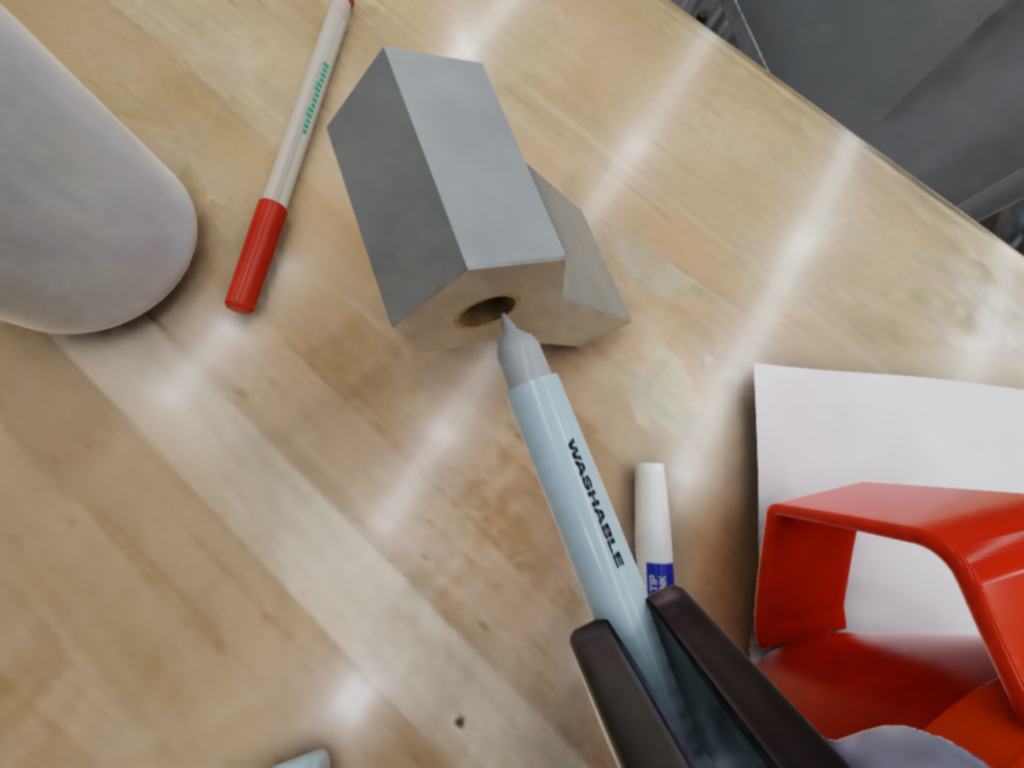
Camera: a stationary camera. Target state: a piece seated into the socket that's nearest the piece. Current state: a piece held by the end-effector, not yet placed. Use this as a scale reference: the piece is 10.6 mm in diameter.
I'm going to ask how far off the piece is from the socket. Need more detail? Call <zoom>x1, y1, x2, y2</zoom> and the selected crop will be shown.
<zoom>310, 200, 660, 550</zoom>
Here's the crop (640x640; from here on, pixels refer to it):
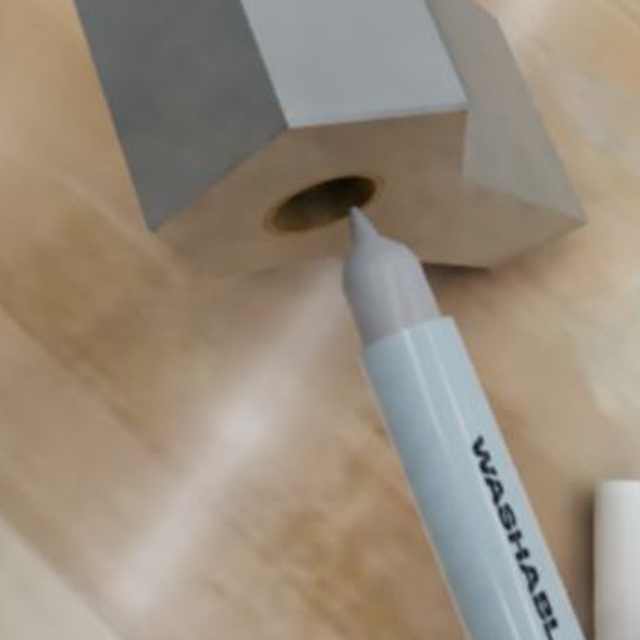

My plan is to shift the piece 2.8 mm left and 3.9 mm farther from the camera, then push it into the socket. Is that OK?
Yes. It's already straight, so go ahead.

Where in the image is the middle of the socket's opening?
[324, 205]

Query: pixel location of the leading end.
[353, 208]

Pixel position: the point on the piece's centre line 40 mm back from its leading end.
[499, 576]

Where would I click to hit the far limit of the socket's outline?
[332, 223]

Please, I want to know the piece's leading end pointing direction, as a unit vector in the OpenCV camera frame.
[-0.36, -0.92, 0.15]

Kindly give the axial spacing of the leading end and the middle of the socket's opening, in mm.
3.0 mm

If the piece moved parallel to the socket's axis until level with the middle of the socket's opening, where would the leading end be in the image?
[343, 183]
